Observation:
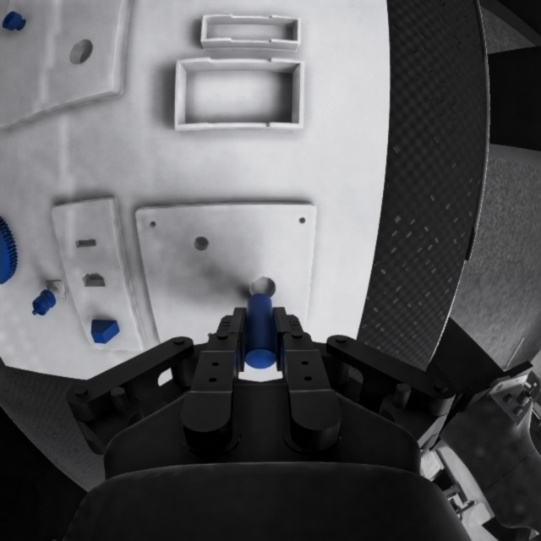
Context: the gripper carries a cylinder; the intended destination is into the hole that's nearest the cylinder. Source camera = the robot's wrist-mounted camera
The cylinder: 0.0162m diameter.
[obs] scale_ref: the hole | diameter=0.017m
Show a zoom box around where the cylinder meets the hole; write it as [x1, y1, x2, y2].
[190, 250, 330, 390]
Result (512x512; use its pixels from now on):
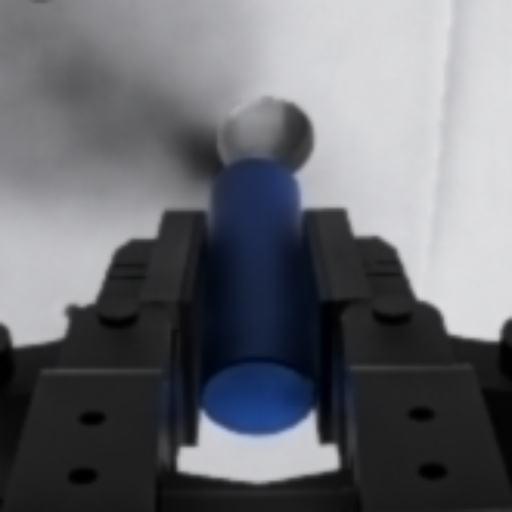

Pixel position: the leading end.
x=254, y=194

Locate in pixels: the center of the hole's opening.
x=265, y=141

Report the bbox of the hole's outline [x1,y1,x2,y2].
[217, 98, 313, 182]

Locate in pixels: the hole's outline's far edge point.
x=272, y=182

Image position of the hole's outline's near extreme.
x=258, y=98

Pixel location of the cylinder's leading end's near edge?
x=247, y=156

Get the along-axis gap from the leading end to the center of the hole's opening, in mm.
6 mm

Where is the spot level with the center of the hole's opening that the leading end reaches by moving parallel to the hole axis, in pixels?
x=252, y=176

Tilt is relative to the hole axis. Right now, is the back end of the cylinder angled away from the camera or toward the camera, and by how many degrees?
Away from the camera, 3 degrees

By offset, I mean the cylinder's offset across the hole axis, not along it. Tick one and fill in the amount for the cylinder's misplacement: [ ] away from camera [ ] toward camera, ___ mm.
Away from camera, 7 mm

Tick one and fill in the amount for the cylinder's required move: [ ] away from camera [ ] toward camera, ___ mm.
Toward camera, 7 mm

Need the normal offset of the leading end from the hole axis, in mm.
8 mm
